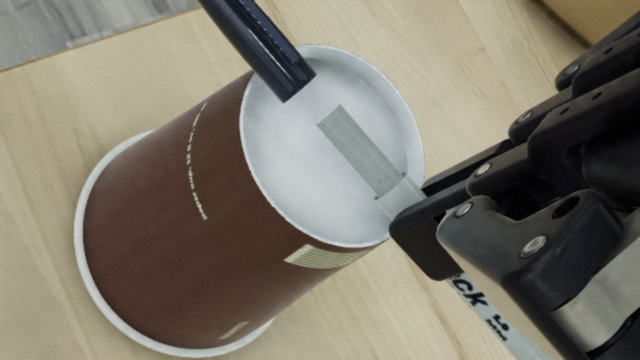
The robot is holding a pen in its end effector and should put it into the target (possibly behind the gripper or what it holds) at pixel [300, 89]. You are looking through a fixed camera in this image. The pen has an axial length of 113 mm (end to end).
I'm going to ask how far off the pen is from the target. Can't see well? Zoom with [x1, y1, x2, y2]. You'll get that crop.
[230, 50, 410, 230]
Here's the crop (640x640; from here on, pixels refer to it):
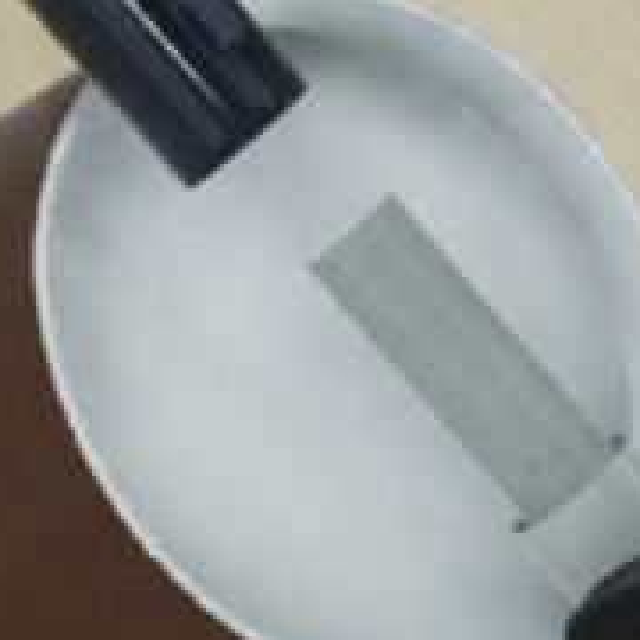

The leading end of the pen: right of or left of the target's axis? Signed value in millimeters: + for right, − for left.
1.3

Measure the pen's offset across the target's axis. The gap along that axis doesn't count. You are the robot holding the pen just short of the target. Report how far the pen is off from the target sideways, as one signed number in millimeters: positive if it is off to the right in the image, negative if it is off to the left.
+1.3 mm

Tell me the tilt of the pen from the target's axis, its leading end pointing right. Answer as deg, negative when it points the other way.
0

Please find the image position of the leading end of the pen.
(346, 228)

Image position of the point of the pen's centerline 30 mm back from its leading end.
(596, 515)

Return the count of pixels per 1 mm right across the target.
13.1

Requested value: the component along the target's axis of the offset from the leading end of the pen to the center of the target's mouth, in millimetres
10.1 mm

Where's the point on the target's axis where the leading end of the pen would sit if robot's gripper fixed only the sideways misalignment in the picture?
(335, 240)

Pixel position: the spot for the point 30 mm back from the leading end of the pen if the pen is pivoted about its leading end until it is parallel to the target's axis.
(594, 517)

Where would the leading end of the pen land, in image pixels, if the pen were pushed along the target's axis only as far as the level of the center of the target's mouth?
(261, 128)
